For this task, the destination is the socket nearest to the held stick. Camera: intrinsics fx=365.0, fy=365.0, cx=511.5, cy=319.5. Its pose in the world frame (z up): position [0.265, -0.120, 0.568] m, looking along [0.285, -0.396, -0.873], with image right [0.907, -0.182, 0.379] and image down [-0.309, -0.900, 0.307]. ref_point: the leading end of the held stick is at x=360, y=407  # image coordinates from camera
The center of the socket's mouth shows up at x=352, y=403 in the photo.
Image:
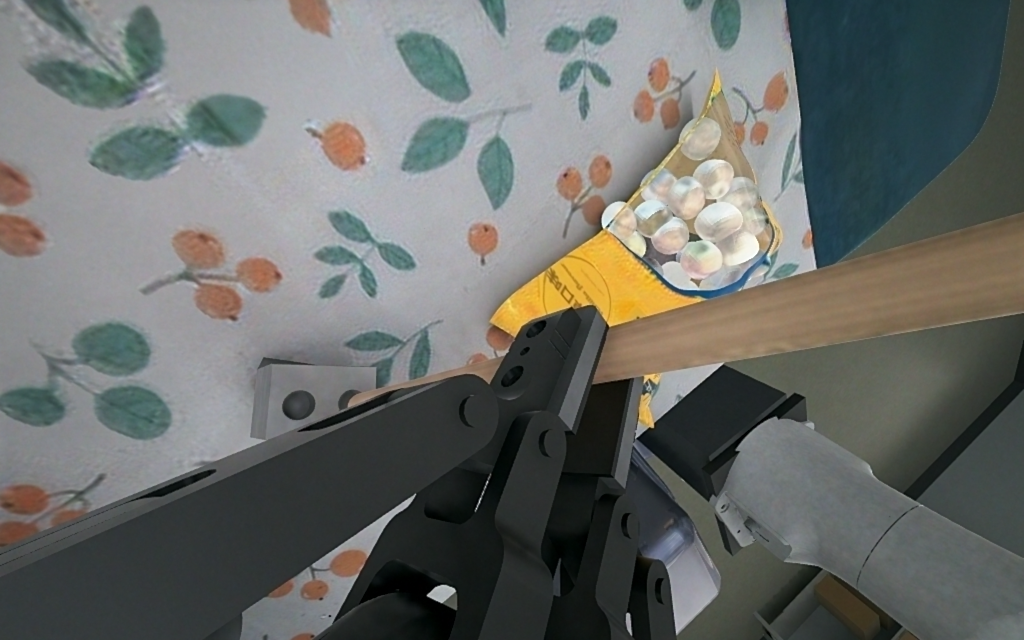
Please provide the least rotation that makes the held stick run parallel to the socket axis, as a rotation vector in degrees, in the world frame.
[3, -4, 0]
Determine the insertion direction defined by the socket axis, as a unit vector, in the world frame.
[-0.50, -0.31, -0.81]
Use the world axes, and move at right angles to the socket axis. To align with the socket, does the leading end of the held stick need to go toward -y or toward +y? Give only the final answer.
+y
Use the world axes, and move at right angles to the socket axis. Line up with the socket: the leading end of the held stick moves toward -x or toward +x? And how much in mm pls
1.9 mm +x
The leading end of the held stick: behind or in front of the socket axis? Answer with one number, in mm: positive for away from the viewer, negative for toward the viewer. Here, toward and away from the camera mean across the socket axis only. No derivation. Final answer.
-1.4
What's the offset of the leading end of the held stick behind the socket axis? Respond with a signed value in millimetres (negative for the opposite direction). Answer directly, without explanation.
-1.4
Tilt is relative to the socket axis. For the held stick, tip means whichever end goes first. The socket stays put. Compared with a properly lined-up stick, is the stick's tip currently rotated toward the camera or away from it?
The tip is rotated 1.8° toward the camera.
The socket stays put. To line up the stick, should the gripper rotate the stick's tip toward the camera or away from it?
Rotate the tip 1.8° away from the camera.
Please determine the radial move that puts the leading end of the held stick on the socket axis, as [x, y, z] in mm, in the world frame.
[1.9, 1.4, -1.7]
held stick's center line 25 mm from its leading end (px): x=383, y=402
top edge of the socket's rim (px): x=352, y=389
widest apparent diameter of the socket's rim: 29 px
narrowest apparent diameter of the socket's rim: 26 px
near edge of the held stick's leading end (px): x=346, y=407
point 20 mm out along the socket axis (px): x=367, y=402
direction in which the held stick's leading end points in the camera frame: [-0.72, 0.25, 0.65]
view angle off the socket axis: 21.6°
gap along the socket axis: 15.3 mm
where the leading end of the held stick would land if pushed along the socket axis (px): x=349, y=407
